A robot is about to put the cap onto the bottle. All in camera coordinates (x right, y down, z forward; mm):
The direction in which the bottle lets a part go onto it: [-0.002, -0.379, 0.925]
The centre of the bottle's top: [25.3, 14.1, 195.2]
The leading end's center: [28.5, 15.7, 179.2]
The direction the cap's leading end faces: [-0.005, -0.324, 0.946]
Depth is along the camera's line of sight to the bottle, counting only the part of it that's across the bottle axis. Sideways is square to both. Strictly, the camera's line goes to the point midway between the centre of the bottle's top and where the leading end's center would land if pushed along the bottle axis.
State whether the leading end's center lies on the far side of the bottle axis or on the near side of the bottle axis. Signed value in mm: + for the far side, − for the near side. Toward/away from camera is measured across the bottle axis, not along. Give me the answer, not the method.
-3.4
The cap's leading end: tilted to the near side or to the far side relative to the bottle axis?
far side
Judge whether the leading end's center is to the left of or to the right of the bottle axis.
right
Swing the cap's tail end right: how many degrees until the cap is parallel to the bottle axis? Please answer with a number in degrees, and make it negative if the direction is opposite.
-1.2
